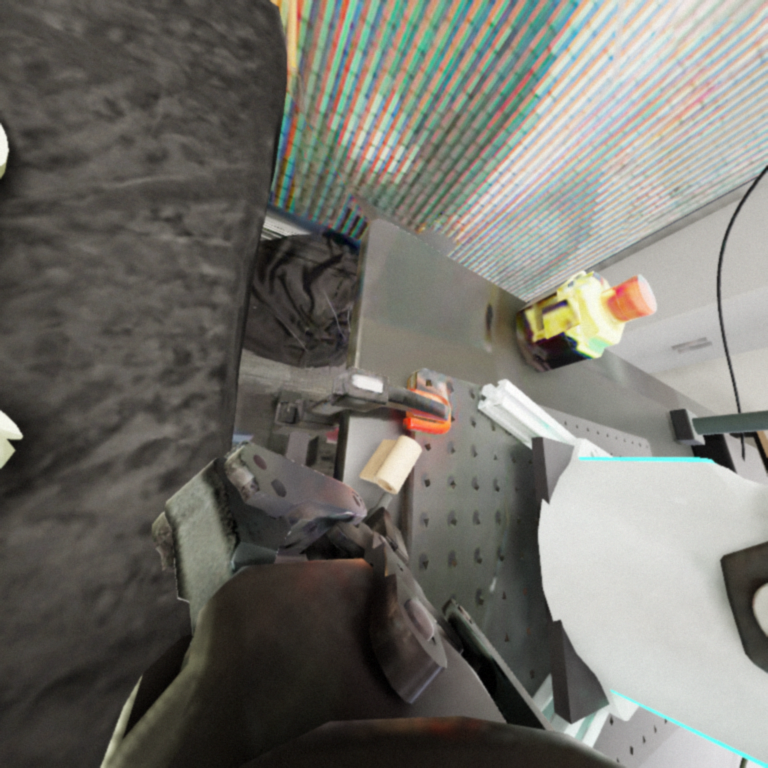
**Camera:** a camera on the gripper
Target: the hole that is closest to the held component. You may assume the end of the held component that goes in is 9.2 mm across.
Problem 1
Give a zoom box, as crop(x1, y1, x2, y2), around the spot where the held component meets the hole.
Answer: crop(330, 450, 430, 550)
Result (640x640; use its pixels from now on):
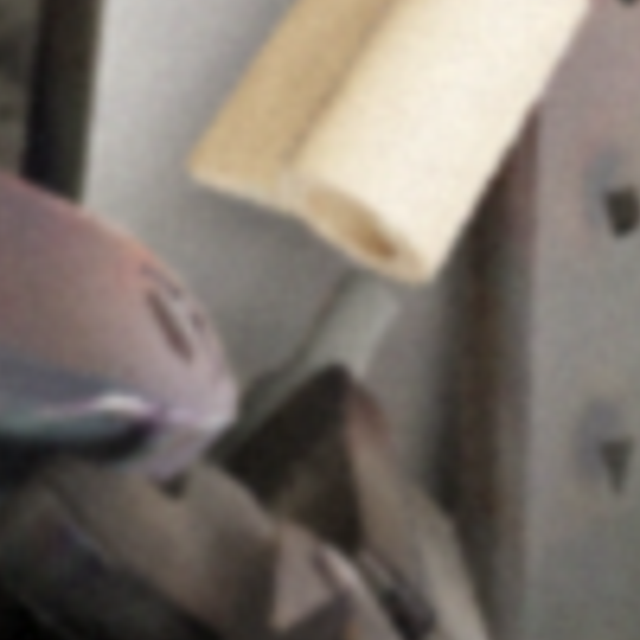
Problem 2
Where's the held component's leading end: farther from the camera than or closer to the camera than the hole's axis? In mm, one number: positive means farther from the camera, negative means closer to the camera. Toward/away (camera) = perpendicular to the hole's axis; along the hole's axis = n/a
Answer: -1.8
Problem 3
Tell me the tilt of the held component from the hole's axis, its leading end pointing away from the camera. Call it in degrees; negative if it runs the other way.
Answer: +6
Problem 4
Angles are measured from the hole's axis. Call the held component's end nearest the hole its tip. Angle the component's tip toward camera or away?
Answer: toward
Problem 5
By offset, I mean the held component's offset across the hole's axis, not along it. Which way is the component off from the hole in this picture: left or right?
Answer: right
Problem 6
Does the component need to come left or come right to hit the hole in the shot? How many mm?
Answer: Left, 4.4 mm
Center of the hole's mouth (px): [351, 226]
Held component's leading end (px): [369, 289]
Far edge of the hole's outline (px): [344, 239]
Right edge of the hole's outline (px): [395, 257]
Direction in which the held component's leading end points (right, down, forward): [0.50, -0.61, 0.61]
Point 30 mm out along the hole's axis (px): [169, 523]
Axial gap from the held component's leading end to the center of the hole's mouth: 4.3 mm
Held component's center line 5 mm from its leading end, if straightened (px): [340, 337]
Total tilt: 6°
